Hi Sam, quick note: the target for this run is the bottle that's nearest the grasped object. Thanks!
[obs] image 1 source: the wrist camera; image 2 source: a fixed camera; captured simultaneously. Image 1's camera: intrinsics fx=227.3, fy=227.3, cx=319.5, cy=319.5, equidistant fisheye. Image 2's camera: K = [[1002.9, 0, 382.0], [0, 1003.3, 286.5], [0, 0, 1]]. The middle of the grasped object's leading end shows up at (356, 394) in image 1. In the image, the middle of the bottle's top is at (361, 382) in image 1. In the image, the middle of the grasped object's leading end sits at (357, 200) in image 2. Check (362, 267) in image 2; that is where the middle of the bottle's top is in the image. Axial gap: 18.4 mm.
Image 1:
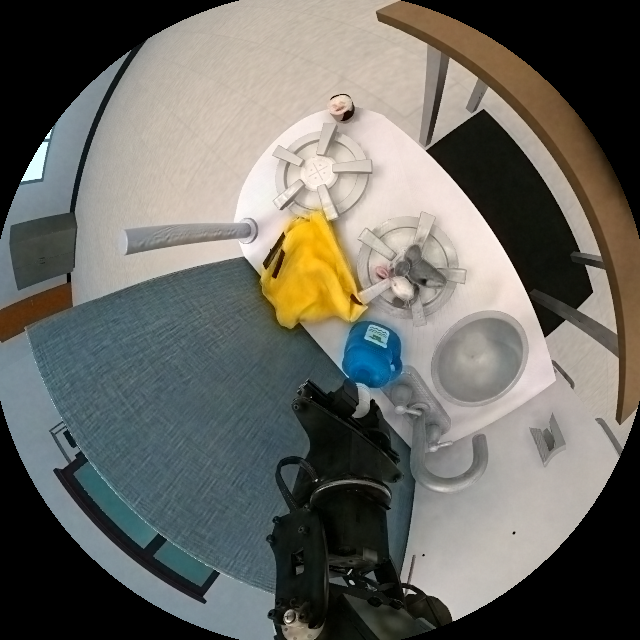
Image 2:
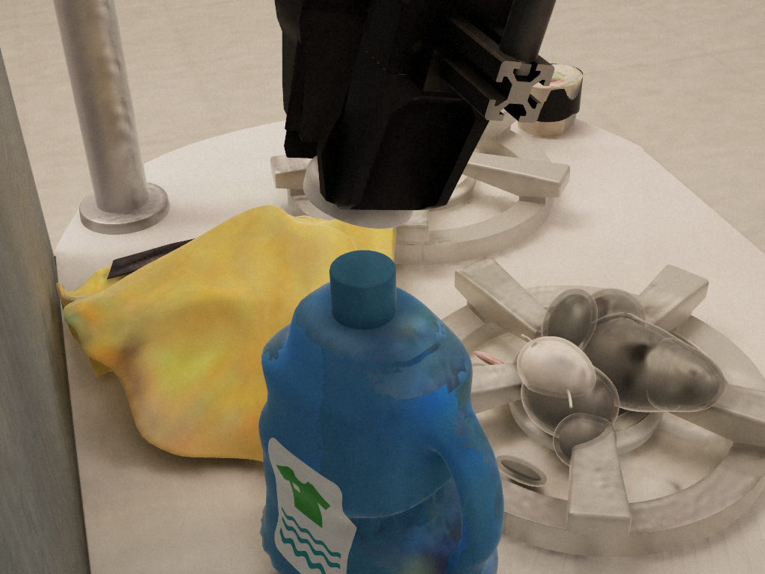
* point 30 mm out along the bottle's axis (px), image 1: (354, 402)
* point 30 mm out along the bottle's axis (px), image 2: (358, 151)
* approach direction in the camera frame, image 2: [0.02, 0.82, 0.58]
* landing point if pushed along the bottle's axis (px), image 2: (360, 269)
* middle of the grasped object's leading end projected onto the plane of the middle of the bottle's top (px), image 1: (360, 383)

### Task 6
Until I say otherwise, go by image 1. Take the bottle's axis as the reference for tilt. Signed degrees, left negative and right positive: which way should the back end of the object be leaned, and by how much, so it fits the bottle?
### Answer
-11°

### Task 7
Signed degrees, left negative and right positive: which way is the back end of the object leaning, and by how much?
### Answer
+11°

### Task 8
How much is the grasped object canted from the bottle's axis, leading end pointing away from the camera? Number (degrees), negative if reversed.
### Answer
12

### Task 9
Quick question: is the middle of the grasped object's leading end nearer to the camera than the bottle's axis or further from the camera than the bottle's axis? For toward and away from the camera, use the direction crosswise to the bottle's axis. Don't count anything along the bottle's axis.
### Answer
further

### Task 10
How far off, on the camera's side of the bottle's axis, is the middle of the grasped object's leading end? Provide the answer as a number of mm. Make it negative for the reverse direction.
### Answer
-0.9
